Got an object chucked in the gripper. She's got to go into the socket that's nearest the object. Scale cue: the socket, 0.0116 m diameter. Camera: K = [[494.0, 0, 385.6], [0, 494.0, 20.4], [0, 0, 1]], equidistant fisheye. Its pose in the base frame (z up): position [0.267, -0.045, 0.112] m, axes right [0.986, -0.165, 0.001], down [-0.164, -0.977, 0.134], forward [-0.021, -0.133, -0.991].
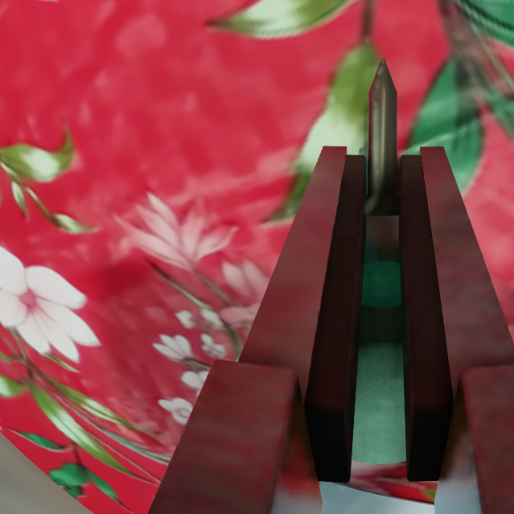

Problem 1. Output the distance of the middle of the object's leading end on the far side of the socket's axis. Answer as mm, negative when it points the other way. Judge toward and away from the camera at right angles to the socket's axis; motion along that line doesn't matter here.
9.3
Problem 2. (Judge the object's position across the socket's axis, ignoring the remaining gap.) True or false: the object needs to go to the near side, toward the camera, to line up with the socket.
True
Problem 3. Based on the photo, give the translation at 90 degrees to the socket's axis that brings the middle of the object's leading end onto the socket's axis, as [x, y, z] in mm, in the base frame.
[0.2, 0.0, 9.3]
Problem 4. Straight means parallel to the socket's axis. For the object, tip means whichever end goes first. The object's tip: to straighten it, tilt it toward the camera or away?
Away, by 21°.
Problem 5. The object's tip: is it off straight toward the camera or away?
Toward, by 21°.
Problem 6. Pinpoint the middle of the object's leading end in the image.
(382, 211)
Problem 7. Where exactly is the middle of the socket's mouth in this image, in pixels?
(382, 282)
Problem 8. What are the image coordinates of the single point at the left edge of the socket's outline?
(342, 281)
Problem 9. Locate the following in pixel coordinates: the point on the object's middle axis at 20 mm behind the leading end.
(382, 84)
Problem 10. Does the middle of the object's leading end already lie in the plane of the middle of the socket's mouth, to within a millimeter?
No
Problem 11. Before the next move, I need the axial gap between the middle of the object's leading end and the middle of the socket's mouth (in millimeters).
6.9 mm
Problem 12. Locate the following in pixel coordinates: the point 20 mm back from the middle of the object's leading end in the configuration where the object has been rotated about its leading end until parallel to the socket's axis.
(384, 88)
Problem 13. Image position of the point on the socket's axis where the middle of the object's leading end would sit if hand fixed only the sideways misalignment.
(383, 244)
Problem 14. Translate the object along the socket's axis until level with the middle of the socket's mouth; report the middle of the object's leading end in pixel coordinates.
(382, 248)
